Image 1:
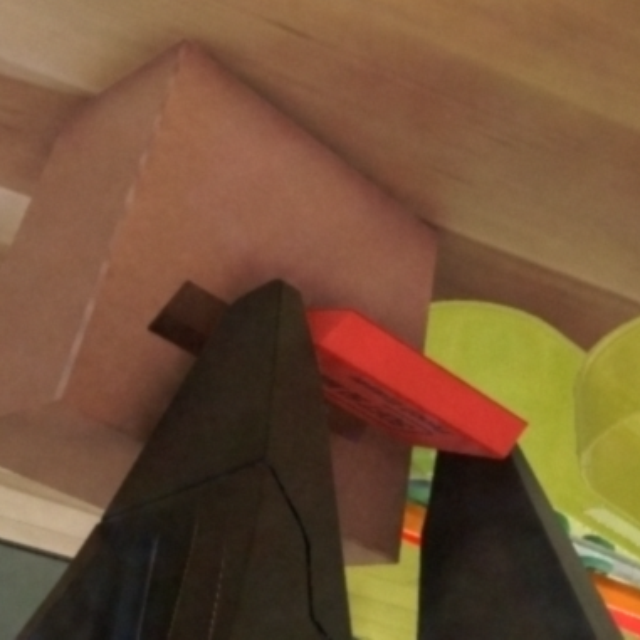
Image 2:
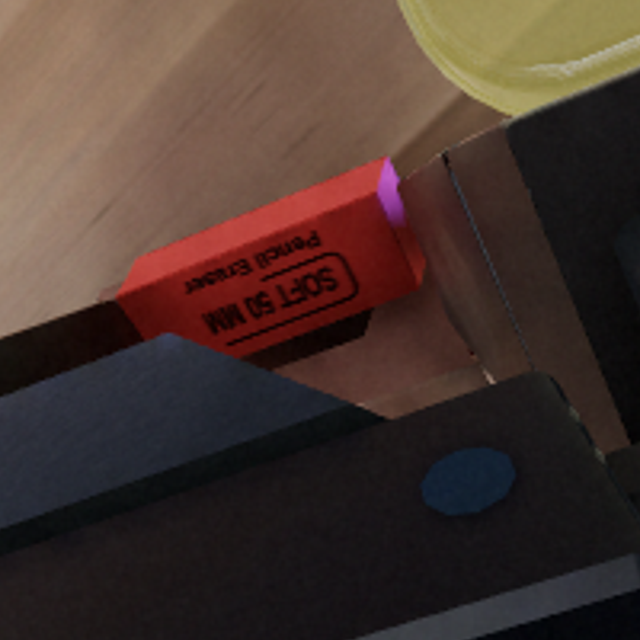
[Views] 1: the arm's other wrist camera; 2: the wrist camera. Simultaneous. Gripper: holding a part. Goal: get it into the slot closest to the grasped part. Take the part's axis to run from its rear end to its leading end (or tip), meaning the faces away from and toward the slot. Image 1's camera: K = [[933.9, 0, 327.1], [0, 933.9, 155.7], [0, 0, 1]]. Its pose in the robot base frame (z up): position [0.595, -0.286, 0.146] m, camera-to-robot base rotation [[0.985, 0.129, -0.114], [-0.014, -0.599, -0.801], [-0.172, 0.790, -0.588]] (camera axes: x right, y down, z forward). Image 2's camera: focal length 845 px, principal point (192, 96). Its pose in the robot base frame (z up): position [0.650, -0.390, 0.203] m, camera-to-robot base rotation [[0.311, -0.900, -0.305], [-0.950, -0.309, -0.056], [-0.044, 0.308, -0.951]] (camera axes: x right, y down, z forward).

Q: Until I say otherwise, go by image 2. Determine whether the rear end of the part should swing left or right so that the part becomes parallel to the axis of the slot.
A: Right

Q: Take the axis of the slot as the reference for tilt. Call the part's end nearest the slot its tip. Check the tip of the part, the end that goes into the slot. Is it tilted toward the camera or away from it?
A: Away from it

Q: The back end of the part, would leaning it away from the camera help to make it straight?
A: Yes
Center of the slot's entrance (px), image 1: (276, 366)
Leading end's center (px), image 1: (340, 380)
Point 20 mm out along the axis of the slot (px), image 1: (374, 341)
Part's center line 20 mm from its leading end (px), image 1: (433, 388)
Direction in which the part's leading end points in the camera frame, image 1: [-0.65, 0.13, 0.75]
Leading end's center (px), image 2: (301, 316)
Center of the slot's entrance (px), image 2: (241, 361)
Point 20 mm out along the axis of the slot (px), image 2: (187, 256)
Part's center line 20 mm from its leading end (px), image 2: (250, 226)
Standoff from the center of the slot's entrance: 2.4 mm
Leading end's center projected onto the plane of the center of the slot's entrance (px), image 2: (307, 329)
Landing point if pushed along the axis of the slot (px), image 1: (329, 383)

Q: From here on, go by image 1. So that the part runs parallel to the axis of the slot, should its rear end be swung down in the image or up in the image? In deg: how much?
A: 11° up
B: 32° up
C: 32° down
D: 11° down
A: A
